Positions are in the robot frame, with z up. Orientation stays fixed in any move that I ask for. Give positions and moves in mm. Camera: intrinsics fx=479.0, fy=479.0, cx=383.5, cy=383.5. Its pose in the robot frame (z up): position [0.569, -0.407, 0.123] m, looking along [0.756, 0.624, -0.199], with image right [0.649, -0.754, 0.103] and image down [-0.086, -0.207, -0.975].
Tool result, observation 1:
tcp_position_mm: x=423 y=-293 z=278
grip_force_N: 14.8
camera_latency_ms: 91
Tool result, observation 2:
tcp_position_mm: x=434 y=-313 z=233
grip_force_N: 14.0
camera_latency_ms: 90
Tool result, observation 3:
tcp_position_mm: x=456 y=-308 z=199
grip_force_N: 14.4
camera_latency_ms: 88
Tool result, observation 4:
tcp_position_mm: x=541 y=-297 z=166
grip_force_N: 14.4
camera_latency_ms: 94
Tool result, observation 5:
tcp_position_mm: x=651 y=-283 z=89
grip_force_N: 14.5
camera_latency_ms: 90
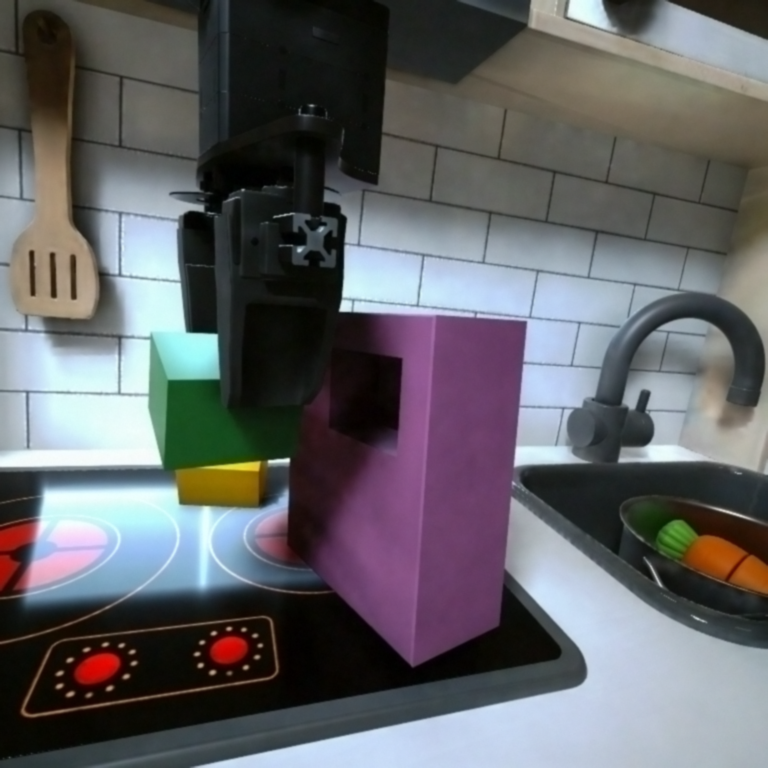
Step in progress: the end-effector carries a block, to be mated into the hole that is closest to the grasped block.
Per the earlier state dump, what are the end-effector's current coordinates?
x=651 y=-283 z=89
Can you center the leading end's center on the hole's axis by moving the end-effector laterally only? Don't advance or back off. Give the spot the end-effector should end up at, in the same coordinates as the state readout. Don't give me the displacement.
x=649 y=-292 z=89
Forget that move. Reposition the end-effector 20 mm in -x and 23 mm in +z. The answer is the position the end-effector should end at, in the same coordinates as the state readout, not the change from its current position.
x=631 y=-283 z=112
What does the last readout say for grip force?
14.5 N
